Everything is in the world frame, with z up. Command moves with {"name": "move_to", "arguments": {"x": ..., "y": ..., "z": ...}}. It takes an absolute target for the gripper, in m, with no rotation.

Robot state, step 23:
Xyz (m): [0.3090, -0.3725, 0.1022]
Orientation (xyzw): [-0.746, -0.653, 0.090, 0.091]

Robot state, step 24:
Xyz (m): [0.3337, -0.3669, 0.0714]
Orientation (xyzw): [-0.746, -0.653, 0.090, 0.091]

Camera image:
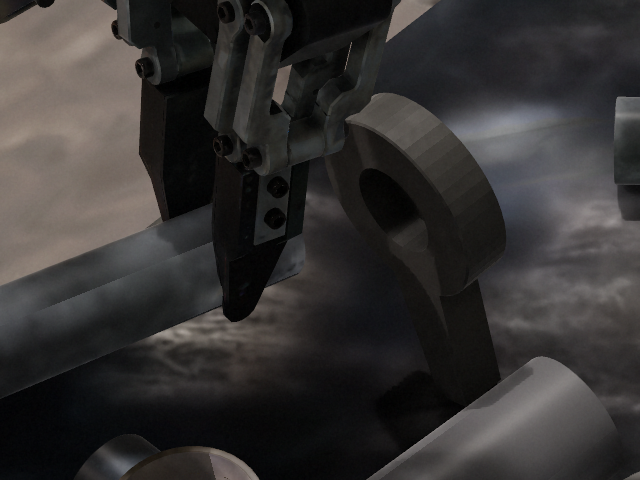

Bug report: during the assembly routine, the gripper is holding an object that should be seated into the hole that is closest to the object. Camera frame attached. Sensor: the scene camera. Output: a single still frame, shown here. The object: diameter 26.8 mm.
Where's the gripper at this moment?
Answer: [0.3337, -0.3669, 0.0714]

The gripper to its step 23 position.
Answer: {"name": "move_to", "arguments": {"x": 0.3090, "y": -0.3725, "z": 0.1022}}

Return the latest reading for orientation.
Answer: [-0.746, -0.653, 0.090, 0.091]
